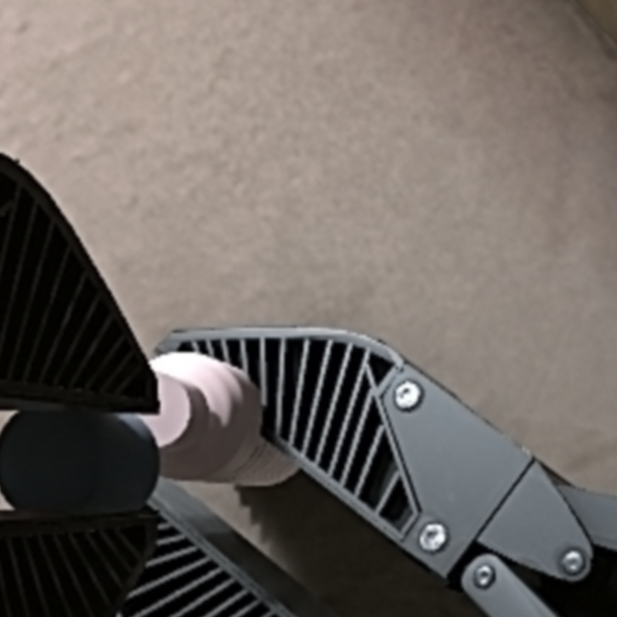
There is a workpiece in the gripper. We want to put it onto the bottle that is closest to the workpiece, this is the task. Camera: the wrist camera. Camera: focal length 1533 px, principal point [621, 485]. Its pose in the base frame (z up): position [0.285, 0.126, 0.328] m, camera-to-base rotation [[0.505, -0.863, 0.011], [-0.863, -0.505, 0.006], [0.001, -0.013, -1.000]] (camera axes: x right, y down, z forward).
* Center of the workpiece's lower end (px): [112, 463]
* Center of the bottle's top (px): [152, 409]
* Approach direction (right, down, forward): [0.00, 0.01, 1.00]
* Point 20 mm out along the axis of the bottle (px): [107, 400]
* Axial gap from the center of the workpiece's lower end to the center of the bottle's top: 27.2 mm
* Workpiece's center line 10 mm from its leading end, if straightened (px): [86, 461]
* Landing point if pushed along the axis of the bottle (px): [172, 468]
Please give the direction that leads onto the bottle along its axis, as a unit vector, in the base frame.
[0.00, 0.00, -1.00]
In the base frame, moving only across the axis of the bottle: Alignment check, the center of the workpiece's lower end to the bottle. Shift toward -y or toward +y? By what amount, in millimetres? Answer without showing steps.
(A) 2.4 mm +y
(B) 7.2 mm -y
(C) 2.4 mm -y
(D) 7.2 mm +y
D
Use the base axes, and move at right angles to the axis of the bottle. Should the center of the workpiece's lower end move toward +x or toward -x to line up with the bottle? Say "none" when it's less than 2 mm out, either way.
+x
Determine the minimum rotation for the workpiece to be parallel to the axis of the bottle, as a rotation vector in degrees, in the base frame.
[13, 8, 0]
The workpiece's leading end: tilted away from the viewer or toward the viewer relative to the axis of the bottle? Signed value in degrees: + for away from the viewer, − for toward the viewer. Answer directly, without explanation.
-15
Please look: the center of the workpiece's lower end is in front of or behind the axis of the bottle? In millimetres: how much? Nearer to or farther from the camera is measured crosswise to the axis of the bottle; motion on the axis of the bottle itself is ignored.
4.4 mm in front
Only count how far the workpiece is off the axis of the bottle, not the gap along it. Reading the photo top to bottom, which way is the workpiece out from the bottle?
Toward the bottom
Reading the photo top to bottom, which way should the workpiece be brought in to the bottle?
Toward the top
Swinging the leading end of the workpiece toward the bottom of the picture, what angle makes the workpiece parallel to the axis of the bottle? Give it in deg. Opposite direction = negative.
2
